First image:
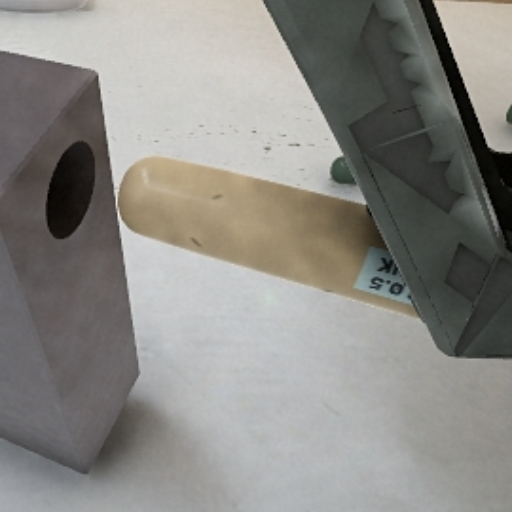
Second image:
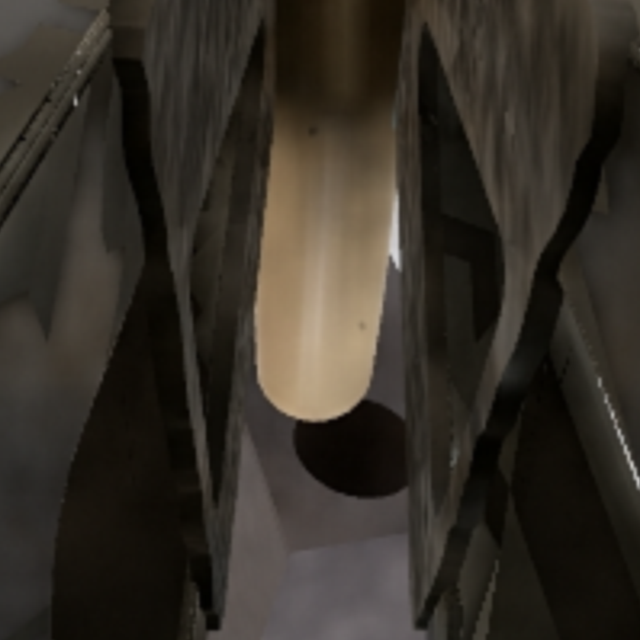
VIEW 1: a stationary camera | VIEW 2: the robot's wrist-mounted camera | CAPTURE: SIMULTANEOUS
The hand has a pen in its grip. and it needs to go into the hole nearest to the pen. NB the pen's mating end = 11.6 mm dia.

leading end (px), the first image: (121, 188)
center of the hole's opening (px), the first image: (72, 191)
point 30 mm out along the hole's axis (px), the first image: (310, 258)
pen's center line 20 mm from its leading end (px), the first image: (273, 229)
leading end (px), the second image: (312, 401)
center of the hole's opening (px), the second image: (357, 445)
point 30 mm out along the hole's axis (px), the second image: (445, 198)
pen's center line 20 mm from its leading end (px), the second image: (323, 220)
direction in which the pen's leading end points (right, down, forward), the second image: [-0.07, 0.81, 0.58]
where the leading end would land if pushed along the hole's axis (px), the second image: (303, 431)
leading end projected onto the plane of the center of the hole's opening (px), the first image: (91, 180)

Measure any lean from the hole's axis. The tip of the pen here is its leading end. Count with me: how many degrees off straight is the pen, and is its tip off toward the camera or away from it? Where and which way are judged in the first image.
10 degrees, toward the camera.

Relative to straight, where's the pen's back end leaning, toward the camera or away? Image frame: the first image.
It's leaning away from the camera.

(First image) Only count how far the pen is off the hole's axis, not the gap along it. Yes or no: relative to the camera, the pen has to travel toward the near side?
Yes

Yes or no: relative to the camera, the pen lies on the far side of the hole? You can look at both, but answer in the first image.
Yes

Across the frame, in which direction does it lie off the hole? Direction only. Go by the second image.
left
